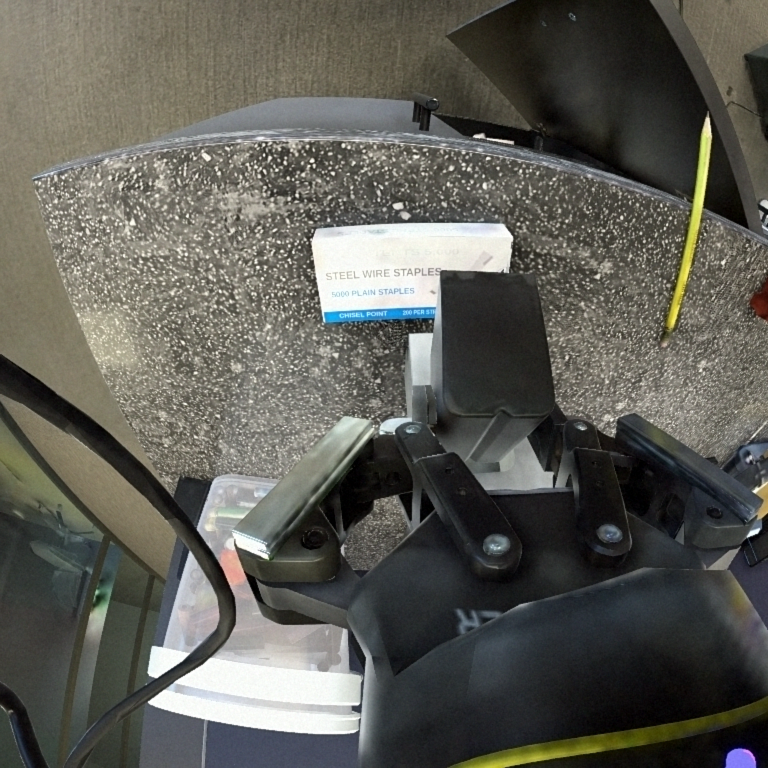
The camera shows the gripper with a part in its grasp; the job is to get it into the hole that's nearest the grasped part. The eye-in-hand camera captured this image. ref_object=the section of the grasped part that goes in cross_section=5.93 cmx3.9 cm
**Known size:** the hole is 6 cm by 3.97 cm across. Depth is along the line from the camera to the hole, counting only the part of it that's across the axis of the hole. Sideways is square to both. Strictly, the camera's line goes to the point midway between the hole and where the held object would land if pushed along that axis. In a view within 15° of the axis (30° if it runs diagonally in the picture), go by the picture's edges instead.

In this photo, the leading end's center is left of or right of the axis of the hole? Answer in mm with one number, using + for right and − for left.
-4.2
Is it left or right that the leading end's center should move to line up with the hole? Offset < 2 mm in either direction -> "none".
right
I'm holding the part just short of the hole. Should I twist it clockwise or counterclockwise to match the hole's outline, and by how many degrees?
Counterclockwise, 4 degrees.
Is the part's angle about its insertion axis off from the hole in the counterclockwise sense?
No.
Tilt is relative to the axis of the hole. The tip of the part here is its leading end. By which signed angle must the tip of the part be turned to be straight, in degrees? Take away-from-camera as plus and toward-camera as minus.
-8°
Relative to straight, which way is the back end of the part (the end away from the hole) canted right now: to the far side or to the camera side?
Camera side
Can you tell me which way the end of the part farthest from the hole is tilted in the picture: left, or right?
Right
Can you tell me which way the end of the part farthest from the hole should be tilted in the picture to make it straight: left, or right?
Left
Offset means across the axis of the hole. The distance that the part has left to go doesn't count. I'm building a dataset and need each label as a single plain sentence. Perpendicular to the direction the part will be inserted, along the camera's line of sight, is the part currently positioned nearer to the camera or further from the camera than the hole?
It is positioned further from the camera.
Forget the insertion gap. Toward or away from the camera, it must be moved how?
Toward the camera
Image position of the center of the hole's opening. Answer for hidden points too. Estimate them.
(472, 419)
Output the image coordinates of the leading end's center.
(468, 406)
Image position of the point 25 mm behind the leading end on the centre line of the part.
(476, 388)
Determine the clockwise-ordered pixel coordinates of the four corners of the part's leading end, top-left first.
(430, 354), (500, 356), (507, 463), (429, 463)
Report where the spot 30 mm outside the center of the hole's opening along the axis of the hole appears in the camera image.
(482, 390)
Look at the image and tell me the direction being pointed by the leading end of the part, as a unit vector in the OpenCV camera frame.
[0.05, 0.39, 0.92]
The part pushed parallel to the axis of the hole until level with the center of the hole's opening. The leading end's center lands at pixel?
(465, 413)
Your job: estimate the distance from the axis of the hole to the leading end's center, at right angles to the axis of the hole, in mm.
4.7
